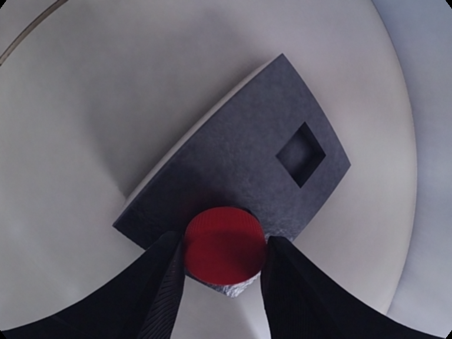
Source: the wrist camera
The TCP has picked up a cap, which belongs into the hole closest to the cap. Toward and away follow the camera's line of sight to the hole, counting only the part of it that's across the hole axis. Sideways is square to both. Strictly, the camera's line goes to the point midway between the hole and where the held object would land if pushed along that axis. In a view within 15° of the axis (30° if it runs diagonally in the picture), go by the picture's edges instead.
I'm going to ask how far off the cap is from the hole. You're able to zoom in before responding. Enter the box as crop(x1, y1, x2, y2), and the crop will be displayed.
crop(120, 150, 270, 300)
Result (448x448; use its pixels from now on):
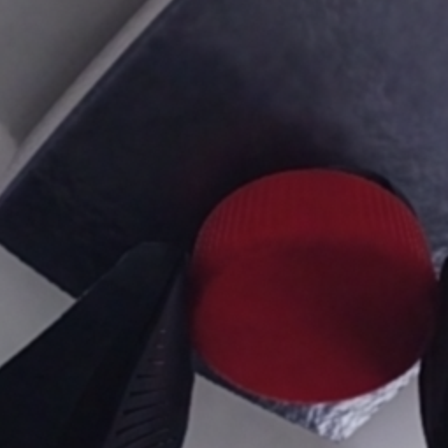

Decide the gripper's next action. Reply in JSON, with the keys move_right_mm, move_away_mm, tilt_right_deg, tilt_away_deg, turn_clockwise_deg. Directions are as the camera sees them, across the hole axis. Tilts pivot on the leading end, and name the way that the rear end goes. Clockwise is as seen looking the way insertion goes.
{"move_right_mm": 1.7, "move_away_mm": 4.9, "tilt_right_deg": 17, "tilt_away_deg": 1, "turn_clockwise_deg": 0}
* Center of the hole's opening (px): [322, 265]
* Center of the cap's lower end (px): [311, 269]
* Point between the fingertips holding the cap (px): [310, 306]
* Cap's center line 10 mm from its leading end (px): [312, 323]
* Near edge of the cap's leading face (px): [257, 178]
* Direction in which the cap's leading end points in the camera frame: [-0.02, -0.31, 0.95]
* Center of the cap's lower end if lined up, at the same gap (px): [337, 288]
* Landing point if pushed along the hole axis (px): [298, 246]
